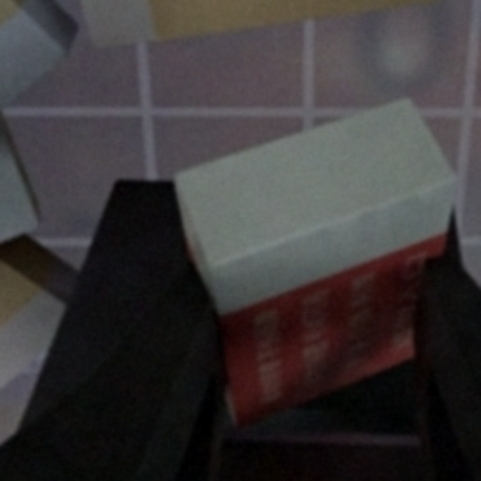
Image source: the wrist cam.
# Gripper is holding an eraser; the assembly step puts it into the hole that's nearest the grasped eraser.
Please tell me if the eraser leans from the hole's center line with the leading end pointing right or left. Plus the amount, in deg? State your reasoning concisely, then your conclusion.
Leading end at [315, 352]
30 mm back along its center line: [316, 243]
If it were straight, that would be at [319, 167]
The difference has a component of 1.8 px left
At about 8.48 px/mm, that's 1.8 / 8.48 = 0.2 mm
Its back end leans asin(0.2 / 30) = 0° that way
Answer: 0°
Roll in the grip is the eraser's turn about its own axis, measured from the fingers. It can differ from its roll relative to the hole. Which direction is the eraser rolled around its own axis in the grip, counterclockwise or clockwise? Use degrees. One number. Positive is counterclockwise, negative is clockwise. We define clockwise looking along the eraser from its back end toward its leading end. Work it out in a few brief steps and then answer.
Across its leading end, its midline runs from [221, 389] to [404, 317]
Square in the fingers, that would run from [216, 352] to [414, 352]
So it's rolled about 22° counterclockwise
Answer: 22
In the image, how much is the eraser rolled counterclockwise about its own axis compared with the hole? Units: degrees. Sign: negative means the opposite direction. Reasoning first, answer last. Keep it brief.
Across its leading end, its midline runs from [221, 389] to [404, 317]
Matched to the hole, that would run from [217, 349] to [414, 355]
So it's rolled about 24° counterclockwise
Answer: 24
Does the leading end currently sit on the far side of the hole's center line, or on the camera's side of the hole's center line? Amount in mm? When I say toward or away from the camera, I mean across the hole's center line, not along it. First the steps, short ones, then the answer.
Leading end at [315, 352], hole at [316, 389]
Gap along the axis ≈ 7.0 mm
Pushed straight in, it lands at [314, 390]
Its miss has a component of 0.7 px towards the camera
Scale that way ≈ 5.36 px/mm
Offset = 0.7 / 5.36 = 0.1 mm
Answer: camera's side, 0.1 mm
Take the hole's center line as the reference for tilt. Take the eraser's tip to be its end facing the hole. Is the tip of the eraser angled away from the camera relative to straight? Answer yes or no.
yes
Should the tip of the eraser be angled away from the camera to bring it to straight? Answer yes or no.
no
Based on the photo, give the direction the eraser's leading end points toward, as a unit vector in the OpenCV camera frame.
[-0.02, 0.64, 0.77]
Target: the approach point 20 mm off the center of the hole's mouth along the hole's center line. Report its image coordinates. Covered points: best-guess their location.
[319, 276]
